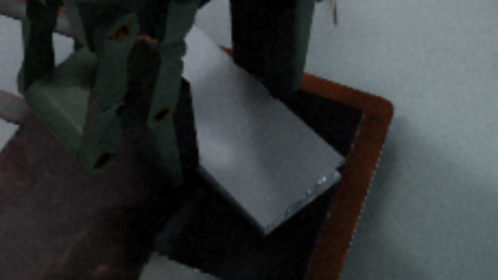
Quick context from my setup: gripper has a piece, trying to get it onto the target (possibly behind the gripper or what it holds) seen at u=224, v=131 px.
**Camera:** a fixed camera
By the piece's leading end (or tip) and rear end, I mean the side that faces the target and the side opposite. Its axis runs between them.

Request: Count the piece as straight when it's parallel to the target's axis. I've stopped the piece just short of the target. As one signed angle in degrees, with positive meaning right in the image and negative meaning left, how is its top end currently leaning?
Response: -6.1°
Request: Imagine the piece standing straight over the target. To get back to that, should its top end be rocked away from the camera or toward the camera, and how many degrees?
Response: Away from the camera, 11.7 degrees.
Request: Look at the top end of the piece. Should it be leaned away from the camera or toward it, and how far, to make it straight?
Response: Away from the camera, 11.7 degrees
